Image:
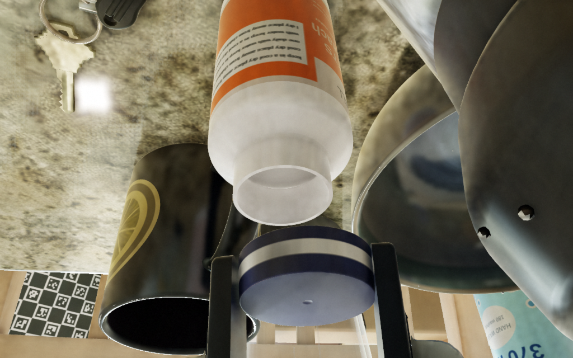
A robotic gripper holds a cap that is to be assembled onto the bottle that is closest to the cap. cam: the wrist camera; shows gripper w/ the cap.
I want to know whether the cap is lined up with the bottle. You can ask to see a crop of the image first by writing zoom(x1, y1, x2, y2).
zoom(170, 98, 430, 358)
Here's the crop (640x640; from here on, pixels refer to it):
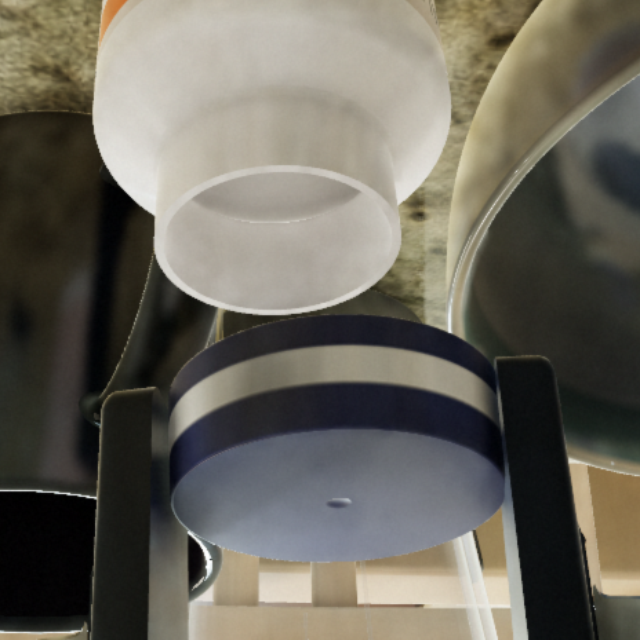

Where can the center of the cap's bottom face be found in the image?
(333, 398)

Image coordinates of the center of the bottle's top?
(278, 246)

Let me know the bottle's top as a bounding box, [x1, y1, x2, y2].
[153, 164, 401, 315]

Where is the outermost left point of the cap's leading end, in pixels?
(169, 405)

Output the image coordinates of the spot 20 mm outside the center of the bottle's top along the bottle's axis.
(284, 383)

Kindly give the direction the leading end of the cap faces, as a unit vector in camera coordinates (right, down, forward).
[-0.03, -0.79, 0.61]

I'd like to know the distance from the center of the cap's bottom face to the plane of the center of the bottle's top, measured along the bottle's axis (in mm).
18.5

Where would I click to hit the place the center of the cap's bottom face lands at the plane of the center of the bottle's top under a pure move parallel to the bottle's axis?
(324, 276)

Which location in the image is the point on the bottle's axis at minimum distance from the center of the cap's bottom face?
(283, 371)

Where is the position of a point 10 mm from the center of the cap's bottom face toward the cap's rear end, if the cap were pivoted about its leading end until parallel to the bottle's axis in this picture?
(338, 474)

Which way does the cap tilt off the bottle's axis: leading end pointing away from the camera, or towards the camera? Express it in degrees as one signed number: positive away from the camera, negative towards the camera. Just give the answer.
-1

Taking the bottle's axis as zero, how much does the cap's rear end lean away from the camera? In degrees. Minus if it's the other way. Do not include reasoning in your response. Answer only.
1

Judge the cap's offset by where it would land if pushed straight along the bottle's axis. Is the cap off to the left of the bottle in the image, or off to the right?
It's off to the right.

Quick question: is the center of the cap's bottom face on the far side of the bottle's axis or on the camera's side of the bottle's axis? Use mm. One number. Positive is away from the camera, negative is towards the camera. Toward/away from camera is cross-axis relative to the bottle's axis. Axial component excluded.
7.1

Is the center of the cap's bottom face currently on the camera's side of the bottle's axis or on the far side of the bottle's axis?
Far side
